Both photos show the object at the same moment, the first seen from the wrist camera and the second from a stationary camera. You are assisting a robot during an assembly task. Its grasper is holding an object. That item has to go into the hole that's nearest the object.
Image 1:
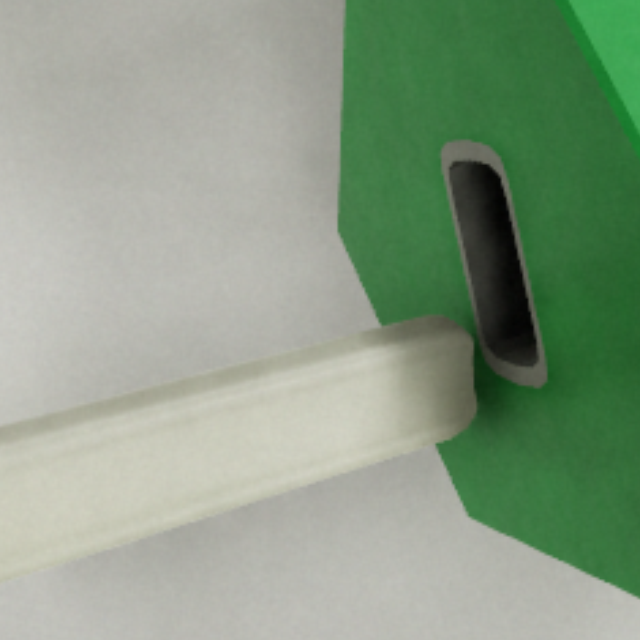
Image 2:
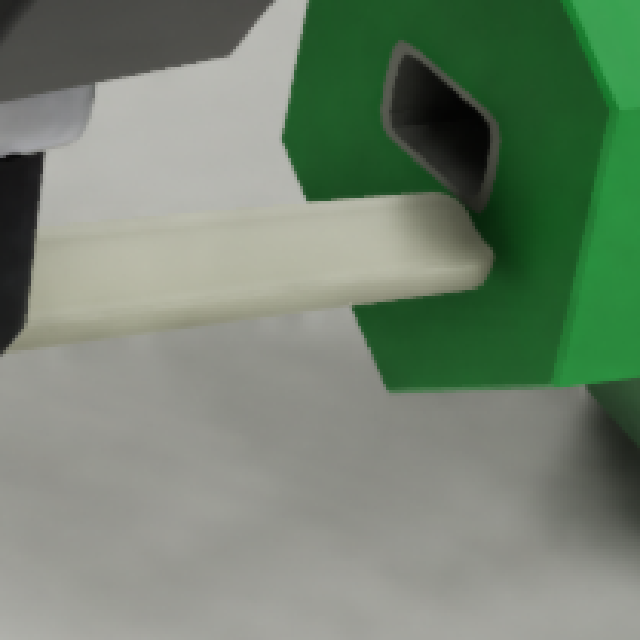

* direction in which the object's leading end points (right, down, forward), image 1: [0.95, -0.25, 0.20]
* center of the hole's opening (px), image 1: (493, 263)
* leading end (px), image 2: (474, 238)
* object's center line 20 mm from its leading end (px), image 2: (283, 259)
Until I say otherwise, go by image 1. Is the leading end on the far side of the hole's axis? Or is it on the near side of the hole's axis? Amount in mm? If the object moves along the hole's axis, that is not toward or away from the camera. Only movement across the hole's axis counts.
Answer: far side, 9.0 mm
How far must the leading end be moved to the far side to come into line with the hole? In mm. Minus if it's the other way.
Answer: -9.0
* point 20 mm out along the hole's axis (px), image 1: (253, 338)
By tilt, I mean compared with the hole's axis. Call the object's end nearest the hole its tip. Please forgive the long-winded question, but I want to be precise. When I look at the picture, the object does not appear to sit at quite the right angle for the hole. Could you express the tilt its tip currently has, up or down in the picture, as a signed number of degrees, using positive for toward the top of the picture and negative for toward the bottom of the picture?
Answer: -2°
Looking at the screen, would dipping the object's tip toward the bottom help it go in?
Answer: No
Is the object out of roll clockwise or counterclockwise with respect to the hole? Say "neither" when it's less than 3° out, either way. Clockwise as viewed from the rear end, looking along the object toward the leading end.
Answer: clockwise
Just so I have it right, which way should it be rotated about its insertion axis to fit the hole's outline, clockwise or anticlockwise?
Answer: Anticlockwise
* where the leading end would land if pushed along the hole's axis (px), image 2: (480, 237)
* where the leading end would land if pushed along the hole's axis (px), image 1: (474, 367)
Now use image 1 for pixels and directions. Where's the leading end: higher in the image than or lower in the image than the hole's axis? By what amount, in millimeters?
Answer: lower, 7.2 mm
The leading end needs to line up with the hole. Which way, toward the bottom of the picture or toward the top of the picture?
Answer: up
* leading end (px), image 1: (468, 369)
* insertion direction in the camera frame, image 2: [0.81, -0.09, 0.57]
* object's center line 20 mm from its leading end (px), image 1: (237, 436)
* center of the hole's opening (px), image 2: (439, 125)
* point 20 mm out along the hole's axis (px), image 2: (252, 146)
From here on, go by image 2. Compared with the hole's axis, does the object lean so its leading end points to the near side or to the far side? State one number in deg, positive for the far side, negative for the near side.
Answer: -1
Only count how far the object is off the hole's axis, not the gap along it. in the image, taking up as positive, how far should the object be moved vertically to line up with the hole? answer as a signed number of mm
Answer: +10.5 mm
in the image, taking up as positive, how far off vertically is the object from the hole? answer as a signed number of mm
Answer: -10.5 mm
